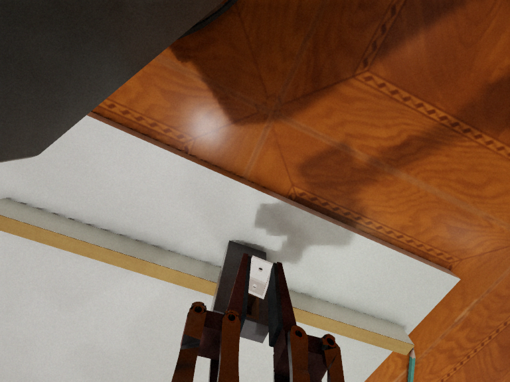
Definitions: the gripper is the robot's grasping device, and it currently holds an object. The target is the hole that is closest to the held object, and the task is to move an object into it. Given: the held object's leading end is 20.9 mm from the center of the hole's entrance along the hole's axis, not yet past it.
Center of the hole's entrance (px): (244, 303)
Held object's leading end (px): (254, 286)
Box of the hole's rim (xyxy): [231, 290, 256, 316]
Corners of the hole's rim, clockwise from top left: (233, 290), (256, 297), (256, 316), (231, 309)
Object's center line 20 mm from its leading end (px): (260, 267)
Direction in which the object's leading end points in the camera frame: [-0.27, 0.92, 0.29]
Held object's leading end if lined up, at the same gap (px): (252, 285)
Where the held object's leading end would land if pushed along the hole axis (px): (246, 304)
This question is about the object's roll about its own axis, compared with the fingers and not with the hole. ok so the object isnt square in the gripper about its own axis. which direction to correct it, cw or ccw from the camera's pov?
ccw
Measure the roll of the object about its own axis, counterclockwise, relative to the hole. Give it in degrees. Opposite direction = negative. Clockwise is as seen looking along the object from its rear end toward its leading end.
-13.9
